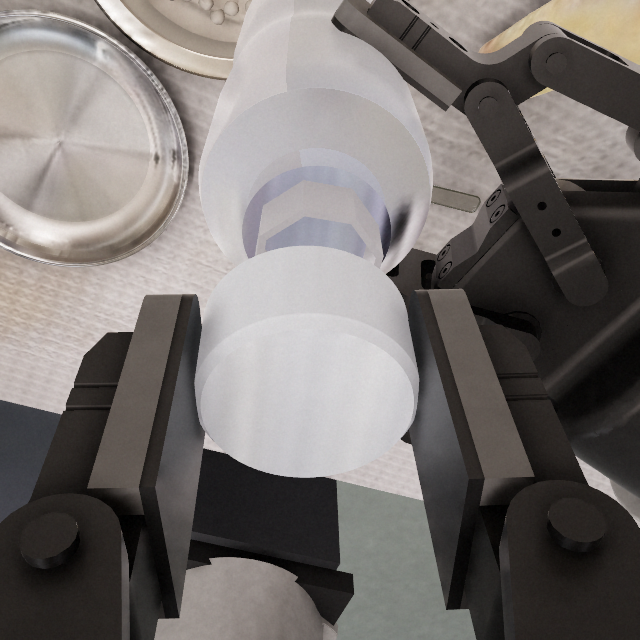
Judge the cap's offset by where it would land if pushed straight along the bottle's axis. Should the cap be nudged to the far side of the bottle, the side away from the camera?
Yes
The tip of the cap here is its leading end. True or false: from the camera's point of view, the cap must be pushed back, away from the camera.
True
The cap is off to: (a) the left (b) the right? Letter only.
a
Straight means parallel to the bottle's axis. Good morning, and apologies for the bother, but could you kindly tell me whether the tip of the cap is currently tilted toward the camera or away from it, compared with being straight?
Toward
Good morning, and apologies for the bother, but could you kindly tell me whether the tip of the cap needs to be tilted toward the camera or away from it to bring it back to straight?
Away
